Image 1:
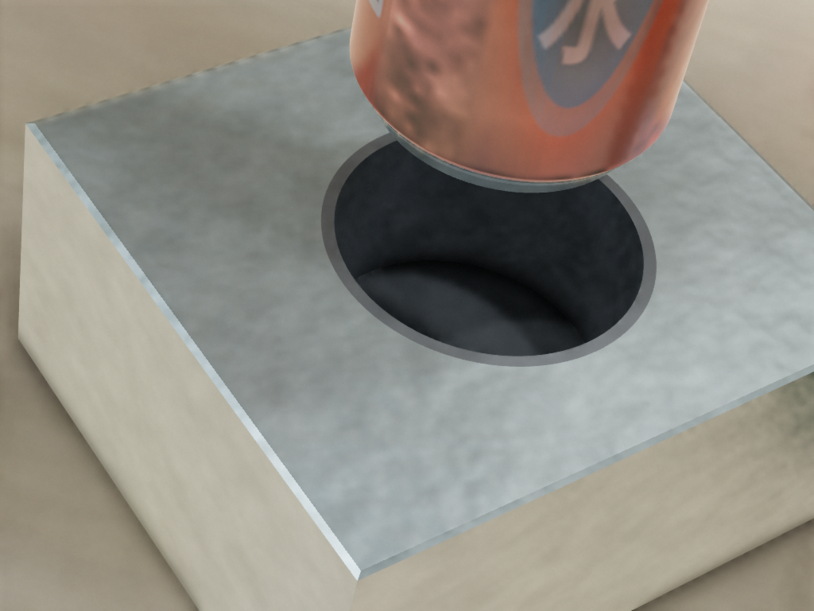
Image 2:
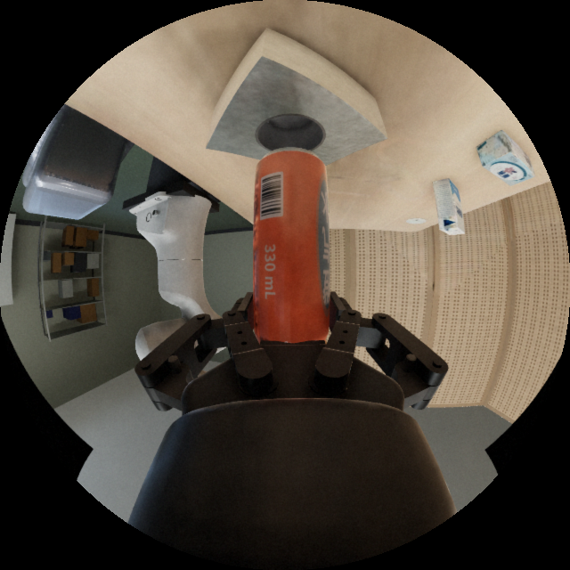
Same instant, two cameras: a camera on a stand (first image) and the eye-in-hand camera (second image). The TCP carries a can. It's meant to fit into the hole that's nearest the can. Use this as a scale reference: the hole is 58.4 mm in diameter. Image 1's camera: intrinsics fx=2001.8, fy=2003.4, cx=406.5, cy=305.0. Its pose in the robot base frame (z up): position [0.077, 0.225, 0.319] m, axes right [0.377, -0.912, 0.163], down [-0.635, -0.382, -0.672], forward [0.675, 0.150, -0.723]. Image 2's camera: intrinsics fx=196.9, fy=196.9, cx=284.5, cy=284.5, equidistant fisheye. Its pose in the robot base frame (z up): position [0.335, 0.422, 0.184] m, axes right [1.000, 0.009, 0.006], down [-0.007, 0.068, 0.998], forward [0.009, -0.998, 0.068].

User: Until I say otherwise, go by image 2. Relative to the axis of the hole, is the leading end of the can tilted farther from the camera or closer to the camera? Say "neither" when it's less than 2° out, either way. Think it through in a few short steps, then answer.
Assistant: If it were straight, the can would be seen about 58° from end-on
It's seen about 58° from end-on
Its back end leans 58 - 58 = 0°
Answer: neither
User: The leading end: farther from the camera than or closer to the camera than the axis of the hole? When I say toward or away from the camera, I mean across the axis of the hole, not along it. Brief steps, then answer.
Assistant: Image 2: leading end at (290, 163), hole at (290, 136)
Image 1: leading end at (505, 97), hole at (490, 236)
Let g be the gap along the axis, d the offset away from image 2's camera, and s the offset to the right in image 2
s ≈ -0.4 mm
In image 2 it looks 23.2 mm out along the axis: 0.77 g + 0.63 d = 23.2
In image 1 it looks -3.9 mm across the axis (right is positive): 0.99 d + 0.13 s = -3.9
Solving: g = 33.3 mm, d = -3.9 mm
Answer: Closer
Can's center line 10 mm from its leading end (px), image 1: (516, 53)
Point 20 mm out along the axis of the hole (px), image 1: (511, 158)
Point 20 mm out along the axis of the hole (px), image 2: (290, 153)
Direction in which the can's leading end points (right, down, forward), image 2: [0.00, -1.00, -0.05]
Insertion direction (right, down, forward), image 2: [-0.01, -1.00, -0.07]
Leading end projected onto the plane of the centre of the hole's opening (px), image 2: (289, 134)
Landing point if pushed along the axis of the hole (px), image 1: (469, 231)
